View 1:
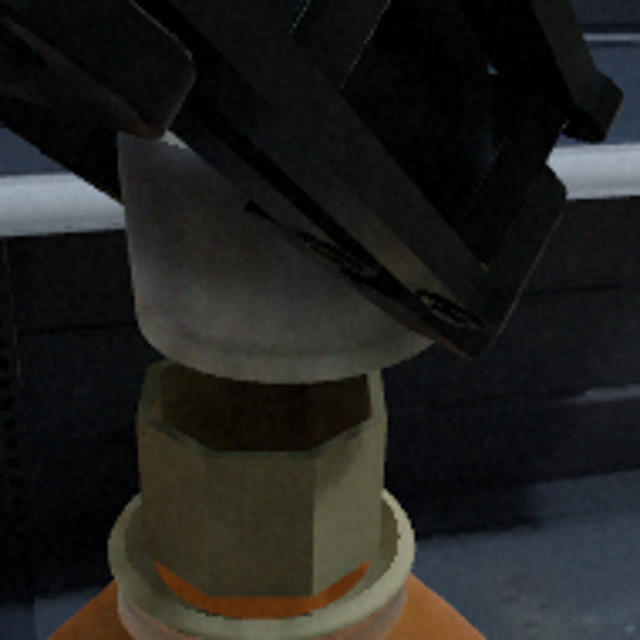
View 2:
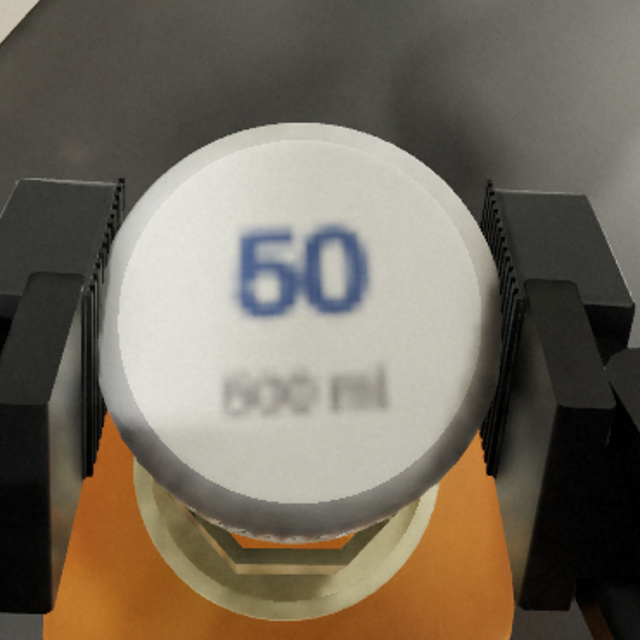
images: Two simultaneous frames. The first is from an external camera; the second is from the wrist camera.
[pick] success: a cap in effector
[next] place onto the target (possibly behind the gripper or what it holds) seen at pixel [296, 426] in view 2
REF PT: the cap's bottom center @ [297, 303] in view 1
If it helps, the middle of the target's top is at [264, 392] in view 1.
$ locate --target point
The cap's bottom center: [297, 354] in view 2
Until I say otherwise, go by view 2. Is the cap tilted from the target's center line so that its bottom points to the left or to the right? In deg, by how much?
1° right
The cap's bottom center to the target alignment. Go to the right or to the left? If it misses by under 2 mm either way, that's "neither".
neither
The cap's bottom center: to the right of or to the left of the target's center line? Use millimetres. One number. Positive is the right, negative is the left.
-0.3
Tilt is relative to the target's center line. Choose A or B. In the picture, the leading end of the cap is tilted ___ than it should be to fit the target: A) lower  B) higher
B
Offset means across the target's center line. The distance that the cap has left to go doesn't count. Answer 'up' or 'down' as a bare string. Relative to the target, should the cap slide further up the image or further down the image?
down
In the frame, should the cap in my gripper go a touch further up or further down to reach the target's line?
down
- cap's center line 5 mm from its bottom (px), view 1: [295, 259]
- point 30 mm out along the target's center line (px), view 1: [264, 106]
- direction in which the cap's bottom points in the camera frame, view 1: [0.00, 0.85, 0.52]
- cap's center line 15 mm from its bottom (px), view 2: [300, 325]
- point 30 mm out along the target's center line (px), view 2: [312, 362]
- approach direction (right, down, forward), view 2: [-0.09, 0.41, 0.91]
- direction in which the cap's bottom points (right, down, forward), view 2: [-0.07, 0.36, 0.93]
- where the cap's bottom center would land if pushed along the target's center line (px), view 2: [294, 372]
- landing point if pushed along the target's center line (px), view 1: [296, 374]
